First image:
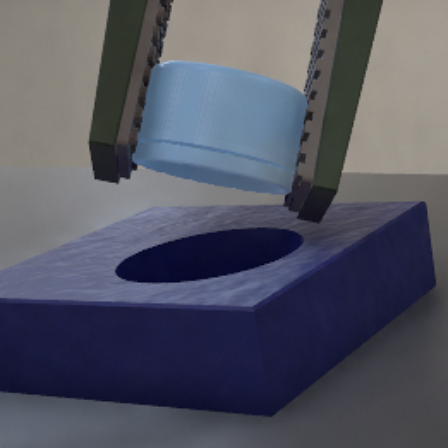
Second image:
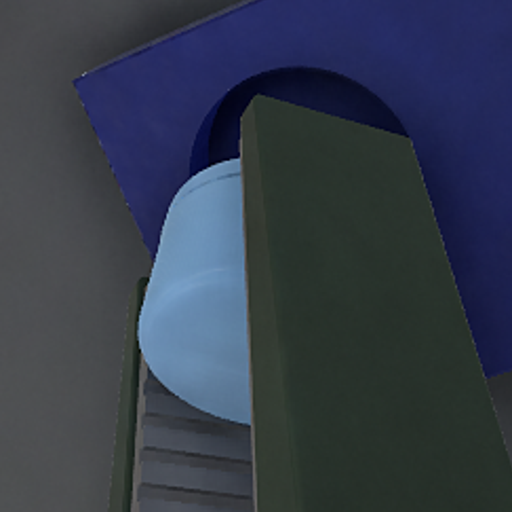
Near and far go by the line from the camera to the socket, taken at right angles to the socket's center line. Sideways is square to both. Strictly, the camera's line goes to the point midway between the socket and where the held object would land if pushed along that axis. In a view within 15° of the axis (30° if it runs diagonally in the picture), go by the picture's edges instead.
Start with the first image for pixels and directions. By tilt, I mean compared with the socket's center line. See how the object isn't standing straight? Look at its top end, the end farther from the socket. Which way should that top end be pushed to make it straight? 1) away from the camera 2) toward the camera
2

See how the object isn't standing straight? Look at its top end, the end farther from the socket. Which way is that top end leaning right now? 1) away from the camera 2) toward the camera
1

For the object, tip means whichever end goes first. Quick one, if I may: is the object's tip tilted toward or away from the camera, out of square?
Toward

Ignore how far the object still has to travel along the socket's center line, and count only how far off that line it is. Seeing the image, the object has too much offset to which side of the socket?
The right

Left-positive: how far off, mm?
-3.0 mm

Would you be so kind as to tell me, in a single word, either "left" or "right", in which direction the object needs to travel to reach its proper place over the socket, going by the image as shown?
left

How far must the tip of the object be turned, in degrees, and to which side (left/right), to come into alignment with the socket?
21 degrees, right
